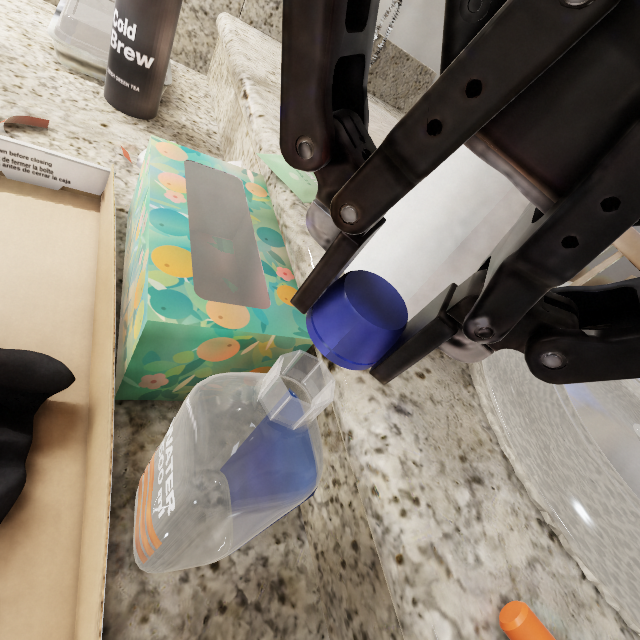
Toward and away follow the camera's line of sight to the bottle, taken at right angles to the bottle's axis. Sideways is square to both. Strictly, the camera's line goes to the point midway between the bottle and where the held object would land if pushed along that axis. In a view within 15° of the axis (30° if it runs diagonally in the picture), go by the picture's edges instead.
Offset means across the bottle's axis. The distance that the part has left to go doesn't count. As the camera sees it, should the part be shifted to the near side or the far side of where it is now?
the near side

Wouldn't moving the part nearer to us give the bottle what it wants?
Yes

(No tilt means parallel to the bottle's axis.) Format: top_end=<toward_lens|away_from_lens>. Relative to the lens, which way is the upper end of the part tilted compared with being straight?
top_end=toward_lens
